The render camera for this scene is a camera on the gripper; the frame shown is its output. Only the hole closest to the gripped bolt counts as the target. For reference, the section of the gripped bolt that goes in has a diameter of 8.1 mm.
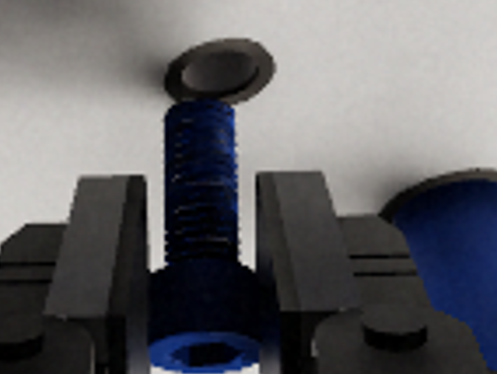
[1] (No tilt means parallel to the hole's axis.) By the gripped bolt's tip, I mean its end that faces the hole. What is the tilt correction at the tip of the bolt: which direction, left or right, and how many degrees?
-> Left, 8°

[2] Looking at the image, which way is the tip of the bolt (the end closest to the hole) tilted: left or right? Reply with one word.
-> right

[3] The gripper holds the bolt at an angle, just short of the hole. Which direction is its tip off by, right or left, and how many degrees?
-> Right, 8 degrees

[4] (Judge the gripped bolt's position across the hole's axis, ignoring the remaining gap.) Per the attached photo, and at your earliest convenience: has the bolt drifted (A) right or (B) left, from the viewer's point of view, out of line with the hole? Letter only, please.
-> B

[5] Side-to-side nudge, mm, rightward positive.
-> 3.1 mm

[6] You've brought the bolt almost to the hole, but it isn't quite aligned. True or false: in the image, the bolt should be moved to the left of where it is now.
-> False

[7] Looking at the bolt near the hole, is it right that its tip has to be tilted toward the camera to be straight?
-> No

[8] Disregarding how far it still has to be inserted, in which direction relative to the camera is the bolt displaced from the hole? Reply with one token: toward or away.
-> away

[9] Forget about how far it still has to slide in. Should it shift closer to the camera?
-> Yes
